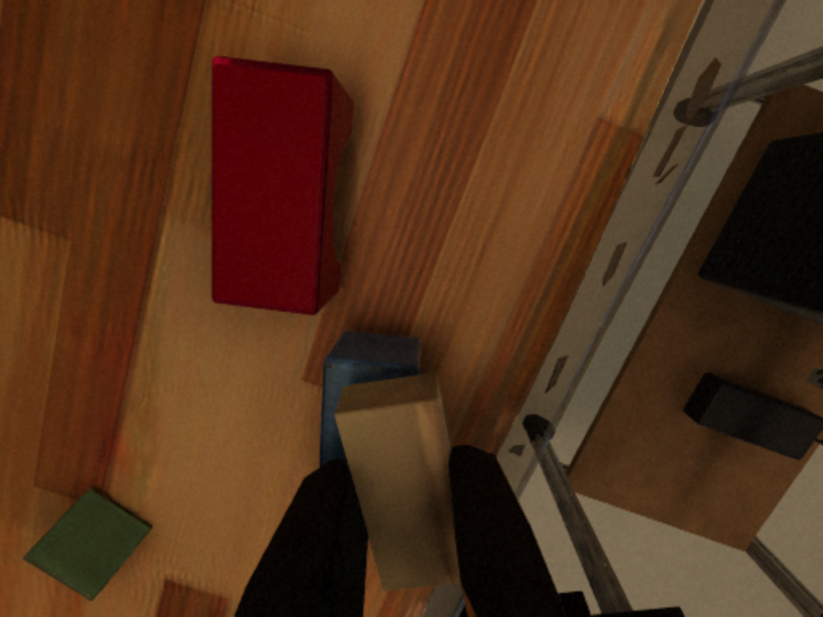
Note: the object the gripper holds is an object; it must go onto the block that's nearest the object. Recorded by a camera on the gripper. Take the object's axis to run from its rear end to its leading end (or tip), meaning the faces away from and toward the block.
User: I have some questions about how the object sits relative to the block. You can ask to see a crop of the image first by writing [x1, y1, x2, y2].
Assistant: [250, 237, 630, 617]
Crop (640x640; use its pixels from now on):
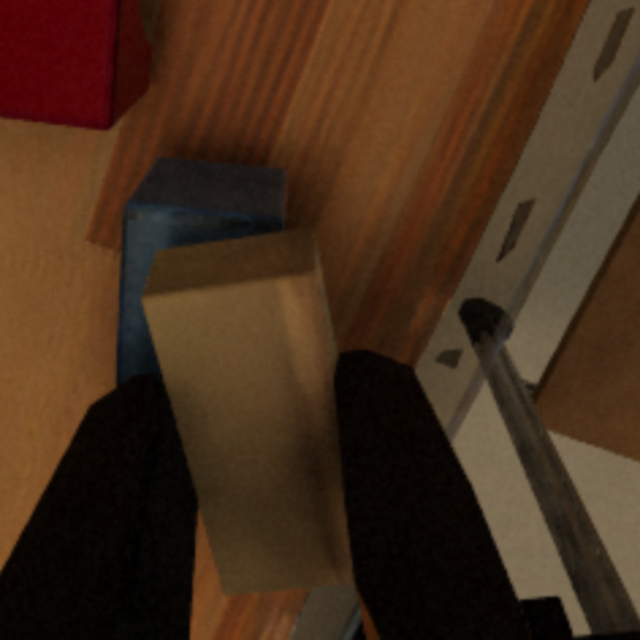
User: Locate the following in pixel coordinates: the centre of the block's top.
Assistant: [191, 372]
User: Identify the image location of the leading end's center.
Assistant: [268, 391]
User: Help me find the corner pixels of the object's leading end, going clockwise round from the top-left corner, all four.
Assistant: [156, 247], [313, 224], [367, 516], [231, 531]
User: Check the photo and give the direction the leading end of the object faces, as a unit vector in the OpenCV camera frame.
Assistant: [0.04, -0.32, 0.95]
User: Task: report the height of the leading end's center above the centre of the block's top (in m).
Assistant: 0.0035 m
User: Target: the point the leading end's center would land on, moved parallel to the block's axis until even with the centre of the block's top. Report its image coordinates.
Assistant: [269, 378]
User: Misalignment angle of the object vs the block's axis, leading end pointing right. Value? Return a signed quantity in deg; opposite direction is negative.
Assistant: -1
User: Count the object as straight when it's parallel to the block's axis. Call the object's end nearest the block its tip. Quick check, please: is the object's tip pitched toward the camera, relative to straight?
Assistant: Yes
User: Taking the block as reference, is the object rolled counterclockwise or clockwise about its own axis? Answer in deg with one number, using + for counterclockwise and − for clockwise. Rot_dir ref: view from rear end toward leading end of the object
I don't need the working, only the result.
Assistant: 16
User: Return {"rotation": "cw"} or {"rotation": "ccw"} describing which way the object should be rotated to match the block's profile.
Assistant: {"rotation": "cw"}
